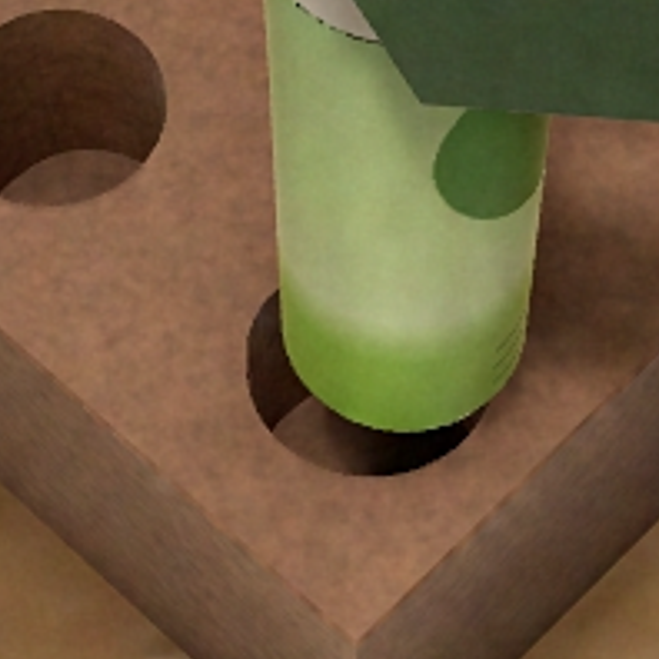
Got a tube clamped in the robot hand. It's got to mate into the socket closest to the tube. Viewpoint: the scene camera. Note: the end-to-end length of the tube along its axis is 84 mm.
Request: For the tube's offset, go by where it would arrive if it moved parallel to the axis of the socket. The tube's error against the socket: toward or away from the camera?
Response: Toward

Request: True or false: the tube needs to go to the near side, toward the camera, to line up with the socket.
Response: False

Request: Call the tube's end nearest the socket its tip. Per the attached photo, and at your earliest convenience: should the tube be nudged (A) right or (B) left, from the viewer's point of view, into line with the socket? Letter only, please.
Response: B
